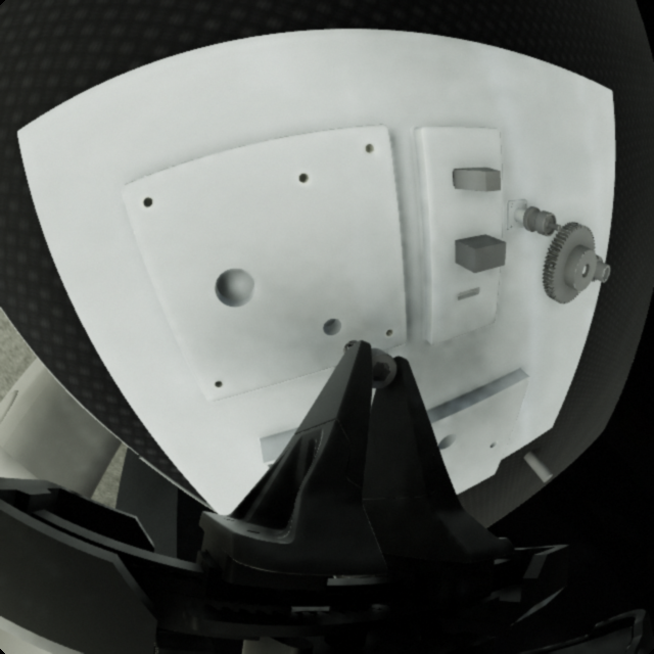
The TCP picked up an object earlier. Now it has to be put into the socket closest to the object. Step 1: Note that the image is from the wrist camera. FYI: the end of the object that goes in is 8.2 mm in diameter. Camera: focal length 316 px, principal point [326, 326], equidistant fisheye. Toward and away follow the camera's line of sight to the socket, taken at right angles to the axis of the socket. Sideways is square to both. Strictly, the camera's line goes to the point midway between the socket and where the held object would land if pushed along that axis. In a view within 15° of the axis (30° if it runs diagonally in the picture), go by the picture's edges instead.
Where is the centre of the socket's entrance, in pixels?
[332, 327]
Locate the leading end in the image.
[352, 349]
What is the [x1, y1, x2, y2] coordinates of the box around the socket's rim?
[323, 318, 341, 335]
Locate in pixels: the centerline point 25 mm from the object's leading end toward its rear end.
[377, 369]
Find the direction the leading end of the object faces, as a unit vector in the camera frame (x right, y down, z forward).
[-0.28, -0.22, 0.94]
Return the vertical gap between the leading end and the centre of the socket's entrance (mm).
20.6 mm
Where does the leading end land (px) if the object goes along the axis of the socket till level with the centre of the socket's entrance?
[338, 326]
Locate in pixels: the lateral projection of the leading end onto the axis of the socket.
[346, 350]
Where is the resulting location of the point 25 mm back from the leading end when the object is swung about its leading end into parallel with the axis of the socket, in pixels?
[375, 385]
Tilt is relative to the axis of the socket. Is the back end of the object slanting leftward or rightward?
It slants rightward.
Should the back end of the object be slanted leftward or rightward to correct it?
It should be slanted leftward.
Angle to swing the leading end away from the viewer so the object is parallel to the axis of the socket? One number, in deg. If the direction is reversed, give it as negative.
-13
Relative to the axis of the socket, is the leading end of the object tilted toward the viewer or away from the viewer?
away
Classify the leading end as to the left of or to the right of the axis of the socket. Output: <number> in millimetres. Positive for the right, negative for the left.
2.4
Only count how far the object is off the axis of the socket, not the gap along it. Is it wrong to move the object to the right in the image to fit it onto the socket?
Yes
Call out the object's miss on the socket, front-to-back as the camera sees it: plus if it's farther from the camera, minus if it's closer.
+1.3 mm
